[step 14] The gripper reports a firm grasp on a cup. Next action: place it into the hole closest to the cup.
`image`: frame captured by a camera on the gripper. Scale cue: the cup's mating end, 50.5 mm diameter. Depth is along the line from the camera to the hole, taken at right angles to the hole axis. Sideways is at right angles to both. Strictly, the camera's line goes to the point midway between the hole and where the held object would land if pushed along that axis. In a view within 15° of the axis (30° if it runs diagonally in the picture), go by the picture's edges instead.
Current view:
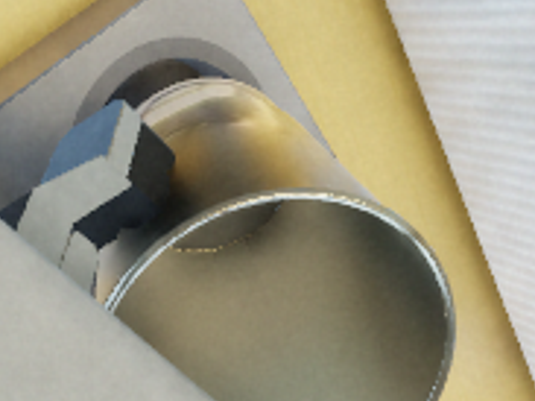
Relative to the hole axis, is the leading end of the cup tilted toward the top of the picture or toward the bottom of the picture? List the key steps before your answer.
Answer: Leading end at (202, 163)
50 mm back along its center line: (248, 286)
If it were straight, that would be at (324, 198)
The difference has a component of 105.0 px toward the bottom of the picture
At about 5.38 px/mm, that's 105.0 / 5.38 = 19.5 mm
Its rear end leans asin(19.5 / 50) = 23° that way, so its leading end points toward the top of the picture
Final answer: Up

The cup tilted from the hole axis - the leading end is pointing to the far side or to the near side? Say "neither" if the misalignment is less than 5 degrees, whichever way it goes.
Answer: Far side
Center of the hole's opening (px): (179, 154)
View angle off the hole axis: 28 degrees
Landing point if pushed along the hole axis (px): (178, 156)
